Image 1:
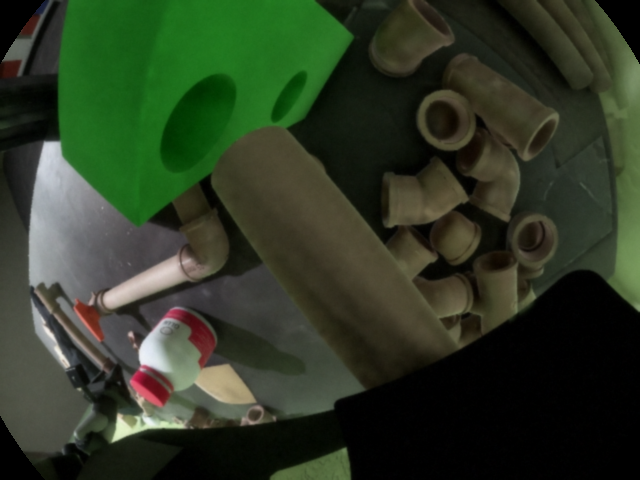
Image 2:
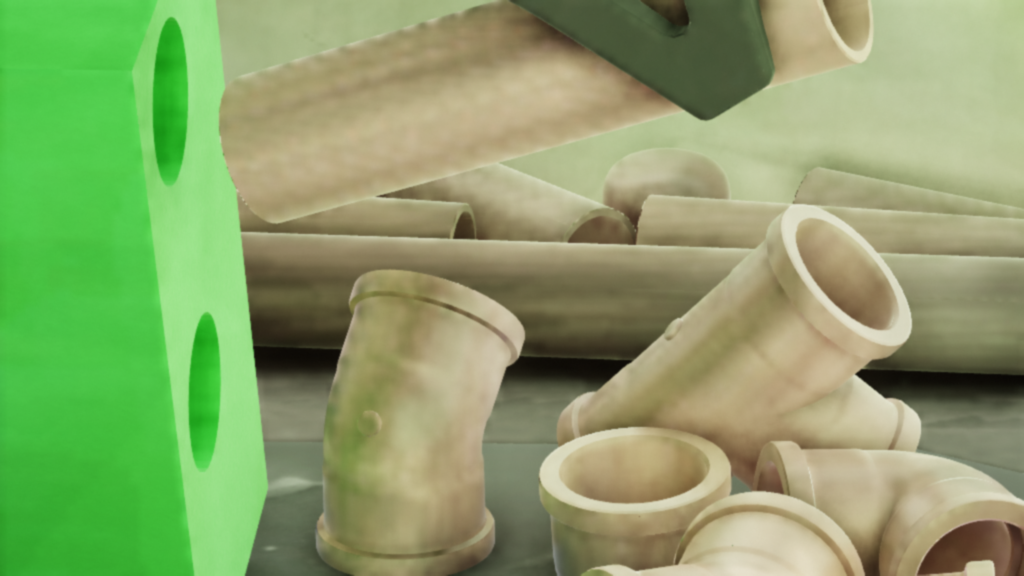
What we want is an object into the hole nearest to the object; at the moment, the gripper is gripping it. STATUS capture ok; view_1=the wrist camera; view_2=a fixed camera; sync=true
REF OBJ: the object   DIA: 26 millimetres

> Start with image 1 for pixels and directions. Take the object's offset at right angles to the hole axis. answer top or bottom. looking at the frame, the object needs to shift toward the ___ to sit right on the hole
top
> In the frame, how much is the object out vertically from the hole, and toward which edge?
1.4 mm, toward the bottom edge
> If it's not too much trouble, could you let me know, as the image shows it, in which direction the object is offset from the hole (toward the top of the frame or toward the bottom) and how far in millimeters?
Toward the bottom of the frame, 1.4 mm
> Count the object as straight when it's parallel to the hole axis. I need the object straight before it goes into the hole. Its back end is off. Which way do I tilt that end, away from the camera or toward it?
Away from the camera.
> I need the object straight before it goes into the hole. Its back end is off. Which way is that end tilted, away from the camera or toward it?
Toward the camera.
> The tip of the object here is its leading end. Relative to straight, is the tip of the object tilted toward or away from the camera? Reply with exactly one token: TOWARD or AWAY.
AWAY
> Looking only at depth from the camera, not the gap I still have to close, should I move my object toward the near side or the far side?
Toward the near side.
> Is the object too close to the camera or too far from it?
Too far
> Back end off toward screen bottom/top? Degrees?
Toward screen bottom, 17°
